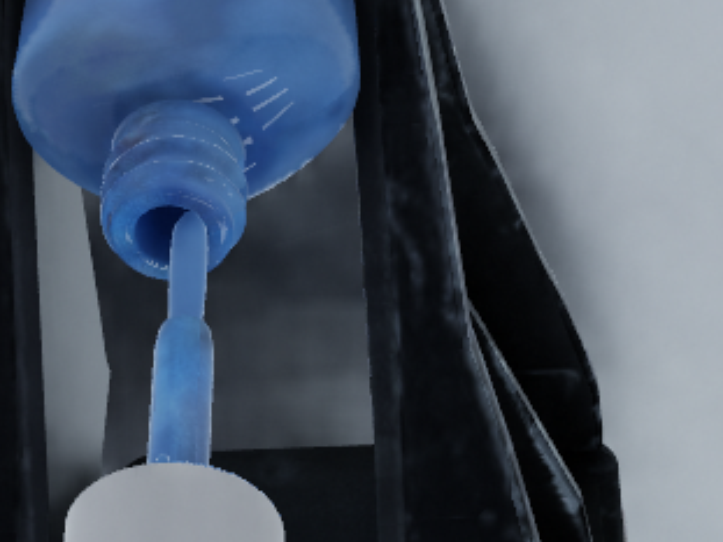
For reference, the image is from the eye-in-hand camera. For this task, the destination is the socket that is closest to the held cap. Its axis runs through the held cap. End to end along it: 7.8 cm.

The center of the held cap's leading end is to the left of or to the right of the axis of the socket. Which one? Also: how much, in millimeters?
1.6 mm right
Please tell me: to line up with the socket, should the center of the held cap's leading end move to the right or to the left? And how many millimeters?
1.6 mm left
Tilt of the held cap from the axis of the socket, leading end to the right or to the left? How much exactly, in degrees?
1° left
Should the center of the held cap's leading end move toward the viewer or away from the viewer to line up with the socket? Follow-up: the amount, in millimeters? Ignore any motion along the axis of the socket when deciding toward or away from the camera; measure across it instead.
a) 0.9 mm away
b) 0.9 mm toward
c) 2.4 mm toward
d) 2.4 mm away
d
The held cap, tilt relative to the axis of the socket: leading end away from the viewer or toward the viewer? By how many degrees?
1° toward
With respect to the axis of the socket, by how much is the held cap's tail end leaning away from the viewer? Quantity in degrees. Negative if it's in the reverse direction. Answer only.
1
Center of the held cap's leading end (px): (191, 217)
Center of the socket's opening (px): (170, 235)
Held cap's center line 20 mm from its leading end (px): (181, 392)
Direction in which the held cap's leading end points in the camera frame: [0.05, -0.84, 0.54]
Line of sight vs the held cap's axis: 43°
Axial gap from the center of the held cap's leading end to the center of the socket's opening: 0.2 mm
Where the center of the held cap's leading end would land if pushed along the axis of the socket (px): (191, 215)
